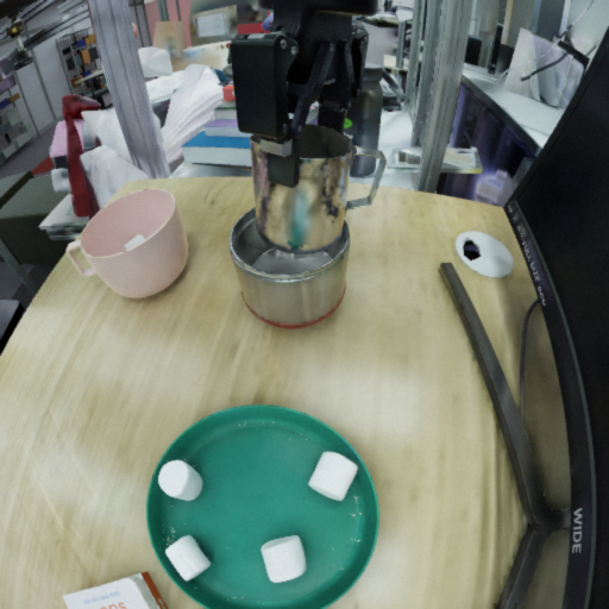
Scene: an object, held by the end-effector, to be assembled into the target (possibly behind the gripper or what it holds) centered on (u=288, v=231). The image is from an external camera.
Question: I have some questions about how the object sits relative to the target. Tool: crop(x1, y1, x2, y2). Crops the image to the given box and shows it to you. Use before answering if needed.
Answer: crop(220, 100, 450, 330)
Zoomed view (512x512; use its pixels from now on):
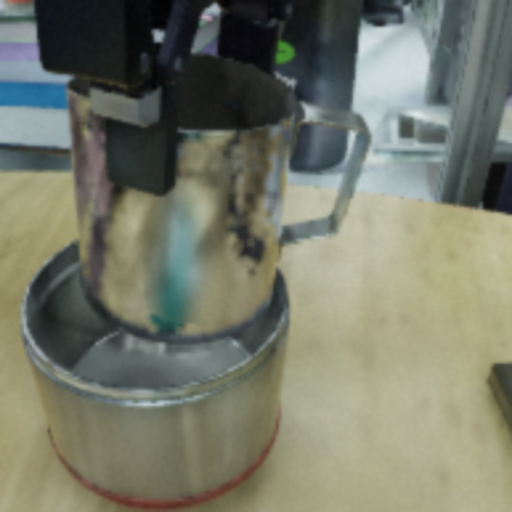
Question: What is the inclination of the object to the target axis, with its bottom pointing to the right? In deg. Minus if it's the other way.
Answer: -7
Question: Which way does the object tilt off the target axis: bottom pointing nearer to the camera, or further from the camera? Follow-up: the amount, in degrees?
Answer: 1 degree further
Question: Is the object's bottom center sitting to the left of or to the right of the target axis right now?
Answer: Right
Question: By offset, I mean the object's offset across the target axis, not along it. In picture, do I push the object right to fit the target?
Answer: No
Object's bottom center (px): (176,278)
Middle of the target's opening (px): (153,292)
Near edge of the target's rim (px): (158,387)
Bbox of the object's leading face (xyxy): [79, 223, 271, 345]
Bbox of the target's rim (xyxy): [25, 220, 283, 387]
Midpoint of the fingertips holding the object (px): (195,158)
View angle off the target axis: 51 degrees
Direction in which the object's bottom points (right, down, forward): [-0.09, 0.59, 0.80]
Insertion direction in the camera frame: [0.03, 0.60, 0.80]
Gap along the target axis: 7.8 mm
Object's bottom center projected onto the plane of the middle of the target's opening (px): (177,292)
